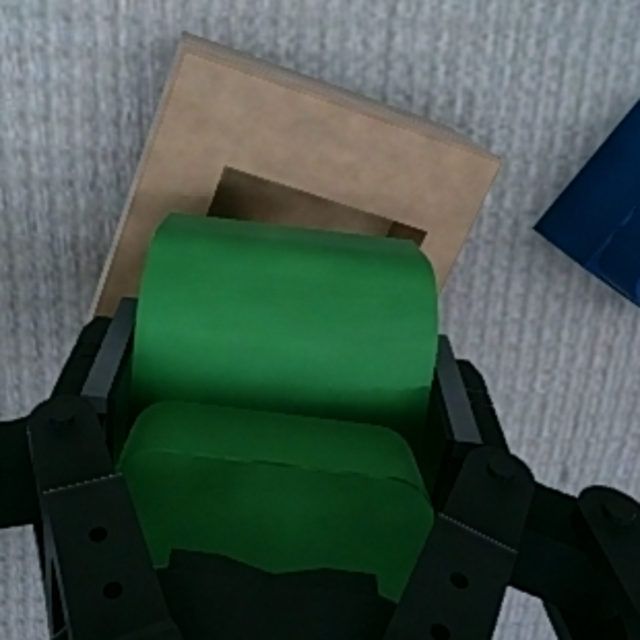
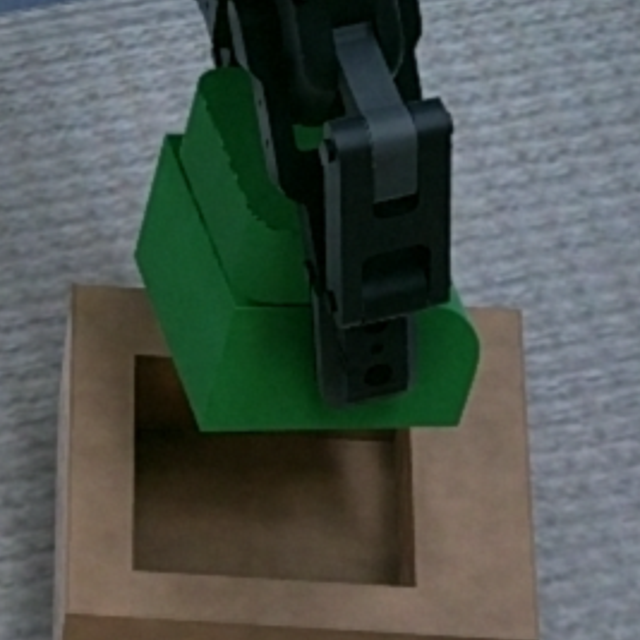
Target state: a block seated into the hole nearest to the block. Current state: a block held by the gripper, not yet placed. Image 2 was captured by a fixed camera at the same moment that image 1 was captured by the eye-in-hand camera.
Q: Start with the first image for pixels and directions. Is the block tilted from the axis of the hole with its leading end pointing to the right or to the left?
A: right
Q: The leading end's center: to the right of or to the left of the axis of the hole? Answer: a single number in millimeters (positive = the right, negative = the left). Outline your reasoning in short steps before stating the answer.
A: Leading end at (276, 343), hole at (289, 295)
Gap along the axis ≈ 36.0 mm
Pushed straight in, it lands at (261, 283)
Its miss has a component of 23.6 px to the left
Scale that way ≈ 3.22 px/mm
Offset = 23.6 / 3.22 = 7.3 mm
Final answer: -7.3
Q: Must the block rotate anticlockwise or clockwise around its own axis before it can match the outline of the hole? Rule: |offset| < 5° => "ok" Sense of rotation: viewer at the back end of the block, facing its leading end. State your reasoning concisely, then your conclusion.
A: Across its leading end, its midline runs from (157, 329) to (396, 357)
Matched to the hole, that would run from (163, 302) to (389, 383)
So it's rolled about 13° anticlockwise
Final answer: clockwise
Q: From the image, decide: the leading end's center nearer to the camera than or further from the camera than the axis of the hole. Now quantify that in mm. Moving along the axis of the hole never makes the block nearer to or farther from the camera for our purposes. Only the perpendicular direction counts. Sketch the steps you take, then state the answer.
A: The first image: leading end at (276, 343), hole at (289, 295)
The second image: leading end at (293, 340), hole at (272, 468)
Let g be the gap along the axis, d the offset away from the first image's camera, and s the offset to the right in the first image
s ≈ -7.3 mm
In the first image it looks 10.7 mm out along the axis: 0.46 g + 0.89 d + 0.03 s = 10.7
In the second image it looks 30.5 mm out along the axis: 0.64 g - 0.53 d - 0.56 s = 30.5
Solving: g = 36.0 mm, d = -6.3 mm
Final answer: 6.3 mm nearer
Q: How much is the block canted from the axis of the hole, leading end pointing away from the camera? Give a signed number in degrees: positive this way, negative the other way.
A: 11
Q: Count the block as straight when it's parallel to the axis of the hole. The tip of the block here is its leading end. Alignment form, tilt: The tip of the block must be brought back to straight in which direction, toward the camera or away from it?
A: The tip must be brought back 11° toward the camera.
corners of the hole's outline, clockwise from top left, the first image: (224, 165), (427, 231), (346, 409), (154, 357)
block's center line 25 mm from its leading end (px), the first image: (276, 382)
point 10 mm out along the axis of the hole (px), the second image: (277, 442)
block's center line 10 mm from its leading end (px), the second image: (303, 307)
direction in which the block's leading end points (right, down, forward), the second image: [-0.14, 0.73, 0.66]
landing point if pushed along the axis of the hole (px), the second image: (276, 437)
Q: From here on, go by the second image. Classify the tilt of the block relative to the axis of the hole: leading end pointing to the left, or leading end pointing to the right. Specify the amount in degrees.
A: 5° left
